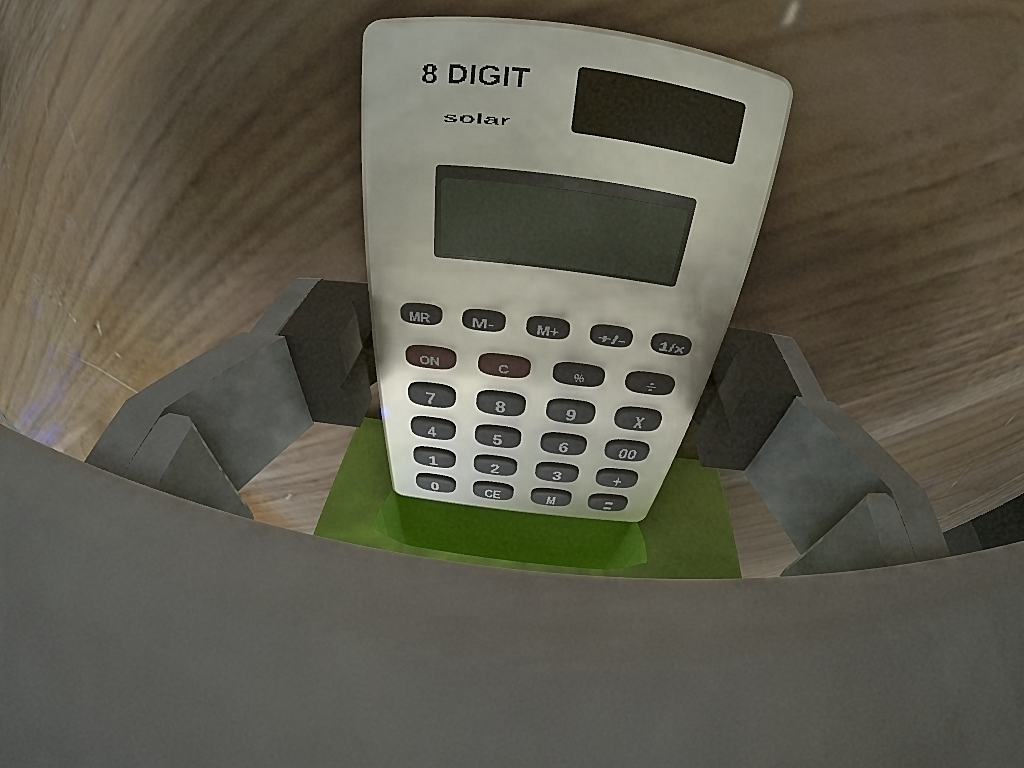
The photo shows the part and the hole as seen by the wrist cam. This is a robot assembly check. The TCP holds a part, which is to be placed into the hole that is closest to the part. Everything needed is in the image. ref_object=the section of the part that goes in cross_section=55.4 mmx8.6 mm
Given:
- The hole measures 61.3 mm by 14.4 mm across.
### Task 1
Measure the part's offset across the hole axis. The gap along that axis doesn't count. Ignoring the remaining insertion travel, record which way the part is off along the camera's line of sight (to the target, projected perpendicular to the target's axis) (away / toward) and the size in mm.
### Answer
Away, 4.4 mm
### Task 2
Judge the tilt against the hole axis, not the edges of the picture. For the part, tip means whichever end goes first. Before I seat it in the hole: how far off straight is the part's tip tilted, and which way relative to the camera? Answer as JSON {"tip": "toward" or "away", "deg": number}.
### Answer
{"tip": "toward", "deg": 5}
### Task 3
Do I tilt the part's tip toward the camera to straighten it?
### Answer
No.
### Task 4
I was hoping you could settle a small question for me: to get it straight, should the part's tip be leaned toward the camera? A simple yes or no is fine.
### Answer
No
